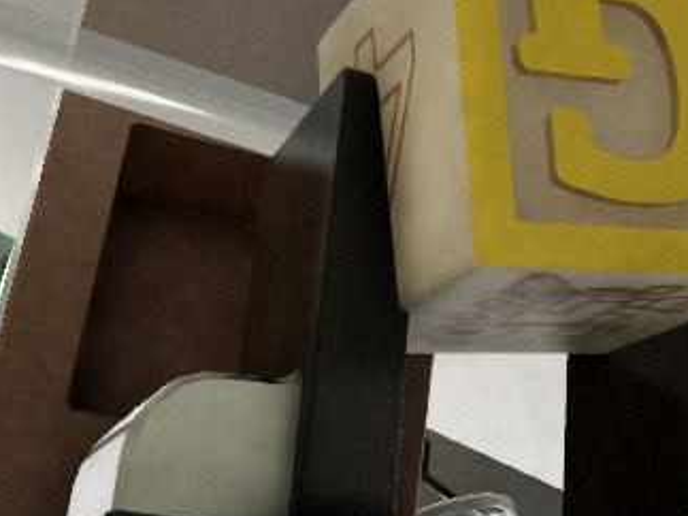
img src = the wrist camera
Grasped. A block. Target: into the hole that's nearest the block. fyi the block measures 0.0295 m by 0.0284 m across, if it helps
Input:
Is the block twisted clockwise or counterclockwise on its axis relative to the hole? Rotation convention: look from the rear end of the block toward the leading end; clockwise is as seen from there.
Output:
counterclockwise

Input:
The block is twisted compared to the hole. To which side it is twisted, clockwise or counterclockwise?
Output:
Counterclockwise

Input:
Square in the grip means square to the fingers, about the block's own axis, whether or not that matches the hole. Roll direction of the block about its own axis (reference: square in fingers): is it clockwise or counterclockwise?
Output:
counterclockwise

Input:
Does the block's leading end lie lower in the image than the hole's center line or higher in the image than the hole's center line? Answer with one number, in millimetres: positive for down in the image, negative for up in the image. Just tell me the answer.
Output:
-4.9

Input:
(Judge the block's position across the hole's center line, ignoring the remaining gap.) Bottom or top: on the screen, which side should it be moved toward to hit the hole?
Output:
bottom

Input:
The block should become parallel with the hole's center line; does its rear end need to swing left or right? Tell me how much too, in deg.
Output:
left, 1°

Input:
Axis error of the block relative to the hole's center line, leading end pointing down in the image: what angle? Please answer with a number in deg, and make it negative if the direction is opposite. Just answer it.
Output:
-4

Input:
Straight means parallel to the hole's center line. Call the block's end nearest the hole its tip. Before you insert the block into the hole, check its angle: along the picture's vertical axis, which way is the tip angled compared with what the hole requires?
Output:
Up

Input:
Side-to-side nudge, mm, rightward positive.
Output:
-15.4 mm

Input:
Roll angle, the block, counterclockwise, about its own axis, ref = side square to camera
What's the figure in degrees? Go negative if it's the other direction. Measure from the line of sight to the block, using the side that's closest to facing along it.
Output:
-35

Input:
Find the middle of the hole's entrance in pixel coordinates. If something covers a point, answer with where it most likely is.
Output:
(246, 291)

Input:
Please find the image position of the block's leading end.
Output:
(466, 200)

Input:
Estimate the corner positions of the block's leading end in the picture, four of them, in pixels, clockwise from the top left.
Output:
(315, 39), (582, 70), (612, 355), (329, 355)

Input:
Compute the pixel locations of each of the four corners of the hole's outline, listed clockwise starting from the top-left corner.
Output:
(131, 120), (398, 192), (362, 465), (63, 408)

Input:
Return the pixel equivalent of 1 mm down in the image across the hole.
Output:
9.4

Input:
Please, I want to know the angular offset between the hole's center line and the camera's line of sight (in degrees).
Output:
23°

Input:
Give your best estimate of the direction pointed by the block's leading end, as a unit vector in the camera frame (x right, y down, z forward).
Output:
[-0.44, 0.29, 0.85]

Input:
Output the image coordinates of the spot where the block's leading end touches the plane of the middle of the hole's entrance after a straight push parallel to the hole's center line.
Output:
(391, 268)
